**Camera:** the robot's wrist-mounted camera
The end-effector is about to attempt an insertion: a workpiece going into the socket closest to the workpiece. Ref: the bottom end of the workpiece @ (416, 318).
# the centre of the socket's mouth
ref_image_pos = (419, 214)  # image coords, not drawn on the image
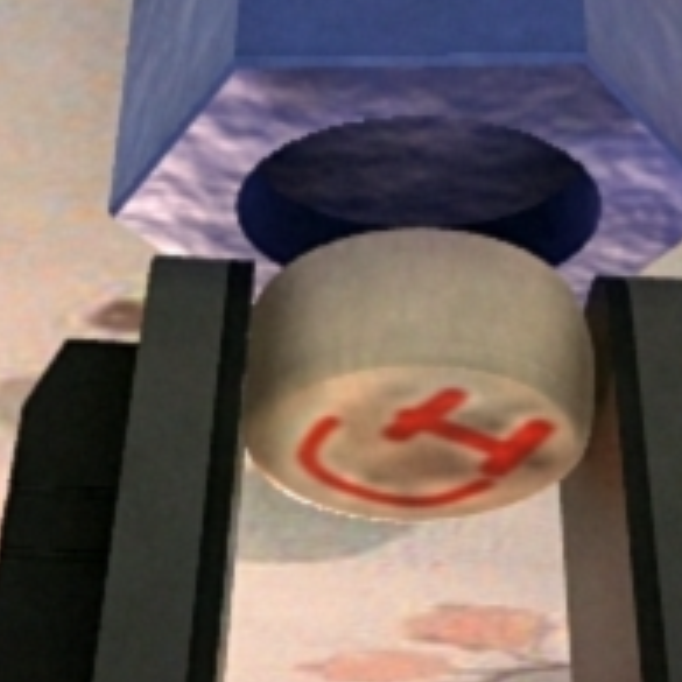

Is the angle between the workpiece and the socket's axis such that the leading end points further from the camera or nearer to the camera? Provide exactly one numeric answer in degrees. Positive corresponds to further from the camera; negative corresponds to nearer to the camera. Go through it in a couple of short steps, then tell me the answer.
If it were straight, the workpiece would be seen about 64° from end-on
It's seen about 57° from end-on
Its rear end leans 64 - 57 = 7° nearer to the camera, so its leading end points further from the camera
So: 7
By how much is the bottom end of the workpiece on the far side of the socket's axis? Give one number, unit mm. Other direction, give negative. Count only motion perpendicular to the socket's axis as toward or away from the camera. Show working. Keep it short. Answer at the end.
Leading end at (416, 318), socket at (419, 214)
Gap along the axis ≈ 5.7 mm
Pushed straight in, it lands at (416, 245)
Its miss has a component of 30.9 px further from the camera
Scale that way ≈ 6.89 px/mm
Offset = 30.9 / 6.89 = 4.5 mm
So: 4.5
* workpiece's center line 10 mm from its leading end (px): (417, 446)
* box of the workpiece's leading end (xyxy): [249, 220, 583, 403]
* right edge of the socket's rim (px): (601, 214)
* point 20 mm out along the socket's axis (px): (418, 489)
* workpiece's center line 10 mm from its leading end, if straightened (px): (416, 453)
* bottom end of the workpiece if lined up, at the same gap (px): (419, 288)
